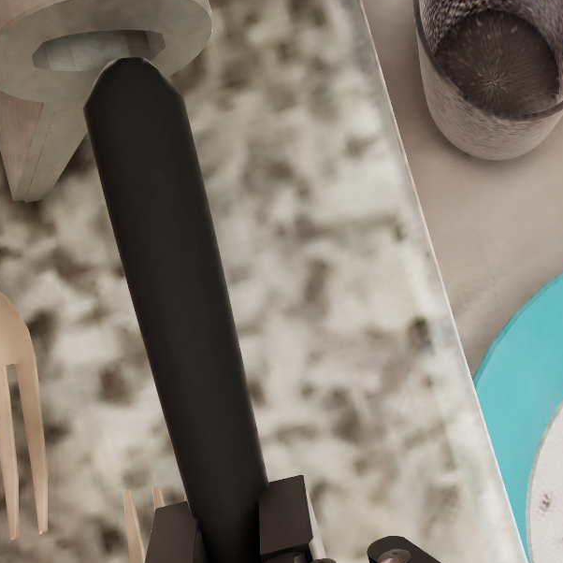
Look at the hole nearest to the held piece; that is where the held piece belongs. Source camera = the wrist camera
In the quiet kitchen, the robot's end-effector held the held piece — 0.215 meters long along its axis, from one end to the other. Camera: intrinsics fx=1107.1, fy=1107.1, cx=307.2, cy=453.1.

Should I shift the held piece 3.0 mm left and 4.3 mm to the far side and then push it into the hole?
No. That move goes the wrong way. Shift the held piece 3.0 mm left and 4.3 mm to the near side. Then push it straight in.
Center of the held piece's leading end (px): (125, 69)
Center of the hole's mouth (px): (100, 51)
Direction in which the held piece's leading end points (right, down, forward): [-0.24, -0.97, 0.07]
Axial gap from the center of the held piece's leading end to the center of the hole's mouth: 1.8 mm
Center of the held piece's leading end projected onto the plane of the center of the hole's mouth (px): (122, 58)
